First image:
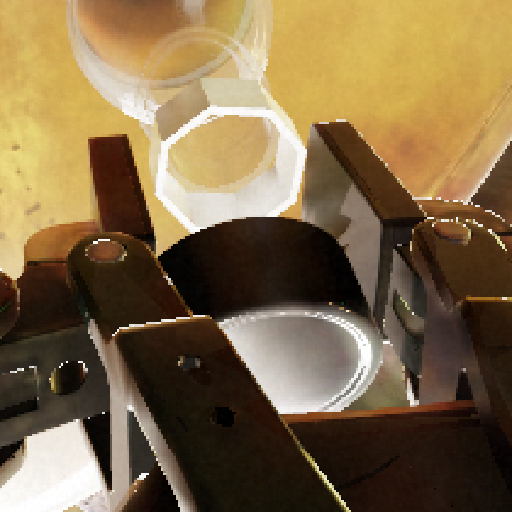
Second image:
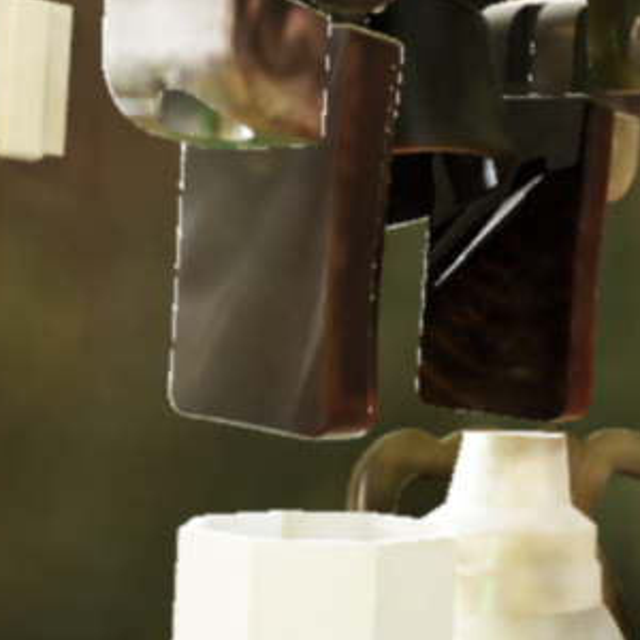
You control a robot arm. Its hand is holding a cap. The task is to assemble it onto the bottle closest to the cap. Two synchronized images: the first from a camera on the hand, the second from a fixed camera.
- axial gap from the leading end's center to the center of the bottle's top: 35.9 mm
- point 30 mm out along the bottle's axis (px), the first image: (262, 261)
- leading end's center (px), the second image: (361, 199)
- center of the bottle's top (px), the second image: (323, 526)

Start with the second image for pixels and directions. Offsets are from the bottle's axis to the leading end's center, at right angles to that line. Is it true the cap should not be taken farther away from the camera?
Yes
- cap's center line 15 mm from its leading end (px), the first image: (262, 366)
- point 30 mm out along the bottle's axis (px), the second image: (337, 246)
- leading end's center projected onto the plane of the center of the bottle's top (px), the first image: (206, 177)
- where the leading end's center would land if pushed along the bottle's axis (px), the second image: (345, 522)
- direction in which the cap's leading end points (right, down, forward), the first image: [-0.08, -0.66, 0.74]
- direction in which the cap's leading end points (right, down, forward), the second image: [0.20, 0.97, -0.13]

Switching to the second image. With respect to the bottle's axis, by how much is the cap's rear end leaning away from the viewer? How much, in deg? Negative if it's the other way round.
7.3

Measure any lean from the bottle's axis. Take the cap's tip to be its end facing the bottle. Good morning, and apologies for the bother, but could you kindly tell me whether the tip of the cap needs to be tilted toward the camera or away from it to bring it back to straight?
Away

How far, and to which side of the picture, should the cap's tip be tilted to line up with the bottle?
12.9° to the left

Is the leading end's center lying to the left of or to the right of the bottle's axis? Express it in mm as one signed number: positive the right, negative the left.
2.4

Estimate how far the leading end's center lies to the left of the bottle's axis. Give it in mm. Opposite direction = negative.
-2.4
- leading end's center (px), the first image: (240, 288)
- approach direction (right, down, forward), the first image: [-0.02, -0.46, 0.89]
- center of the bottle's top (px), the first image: (230, 172)

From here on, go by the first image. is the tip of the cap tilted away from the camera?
no
